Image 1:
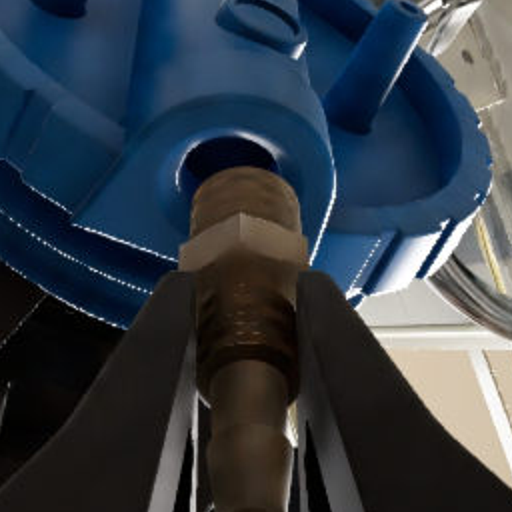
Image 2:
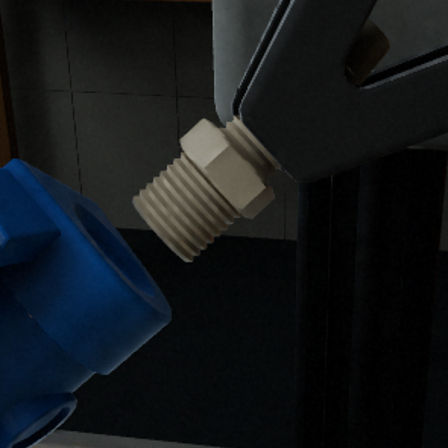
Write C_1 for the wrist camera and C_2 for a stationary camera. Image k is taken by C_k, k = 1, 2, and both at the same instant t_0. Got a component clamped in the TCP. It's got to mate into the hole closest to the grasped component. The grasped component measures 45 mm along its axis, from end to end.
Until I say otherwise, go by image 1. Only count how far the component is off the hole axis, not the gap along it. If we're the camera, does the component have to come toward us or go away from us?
away from us
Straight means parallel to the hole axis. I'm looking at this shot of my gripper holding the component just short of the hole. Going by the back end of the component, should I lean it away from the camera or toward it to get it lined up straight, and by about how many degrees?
Toward the camera, 1.7°
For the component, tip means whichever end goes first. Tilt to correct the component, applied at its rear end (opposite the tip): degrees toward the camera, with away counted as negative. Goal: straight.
1.7°
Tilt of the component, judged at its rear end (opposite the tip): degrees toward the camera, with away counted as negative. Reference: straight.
-1.7°
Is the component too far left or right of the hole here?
right
